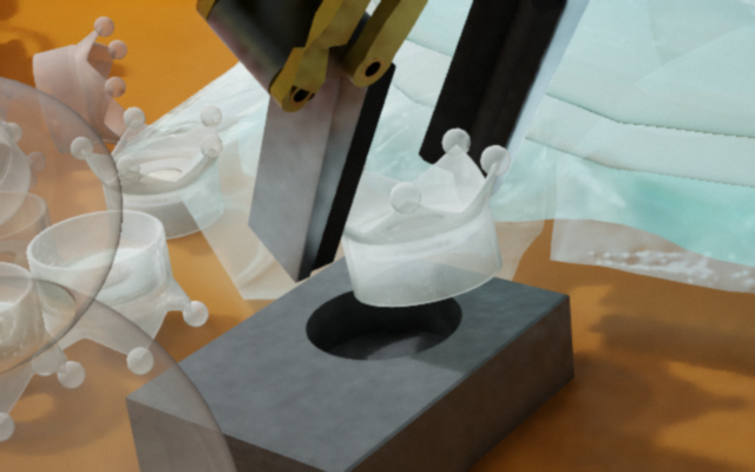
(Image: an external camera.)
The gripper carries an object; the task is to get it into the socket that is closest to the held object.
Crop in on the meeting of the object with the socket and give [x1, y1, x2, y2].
[220, 0, 650, 430]
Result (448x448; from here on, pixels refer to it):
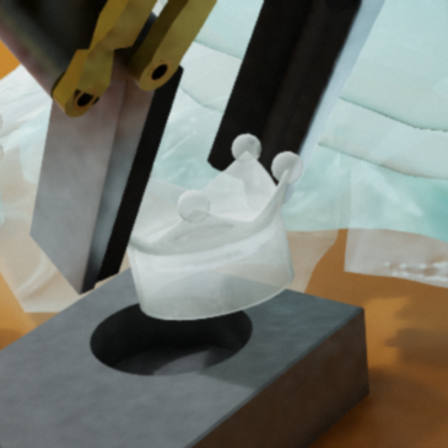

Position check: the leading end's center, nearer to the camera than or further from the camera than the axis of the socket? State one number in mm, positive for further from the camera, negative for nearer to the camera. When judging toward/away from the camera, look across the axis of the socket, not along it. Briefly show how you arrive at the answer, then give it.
Leading end at [217, 290], socket at [170, 334]
Gap along the axis ≈ 5.7 mm
Pushed straight in, it lands at [219, 310]
Its miss has a component of 17.8 px further from the camera
Scale that way ≈ 1.93 px/mm
Offset = 17.8 / 1.93 = 9.2 mm
Final answer: +9.2

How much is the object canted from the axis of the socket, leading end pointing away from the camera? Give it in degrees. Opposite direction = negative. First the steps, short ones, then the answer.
If it were straight, the object would be seen about 63° from end-on
It's seen about 72° from end-on
Its rear end leans 72 - 63 = 9° further from the camera, so its leading end points nearer to the camera
Final answer: -9

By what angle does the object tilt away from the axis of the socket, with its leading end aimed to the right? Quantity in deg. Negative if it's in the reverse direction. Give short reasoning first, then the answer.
Leading end at [217, 290]
30 mm back along its center line: [191, 173]
If it were straight, that would be at [205, 177]
The difference has a component of 13.5 px to the left
At about 4.2 px/mm, that's 13.5 / 4.2 = 3.2 mm
Its rear end leans asin(3.2 / 30) = 6° that way, so its leading end points to the right
Final answer: +6
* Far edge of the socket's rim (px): [168, 297]
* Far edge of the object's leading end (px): [214, 266]
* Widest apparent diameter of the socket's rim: 163 px
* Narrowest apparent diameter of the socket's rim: 77 px
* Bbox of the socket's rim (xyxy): [90, 296, 252, 375]
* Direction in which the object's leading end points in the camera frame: [0.22, 0.93, 0.28]
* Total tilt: 10°
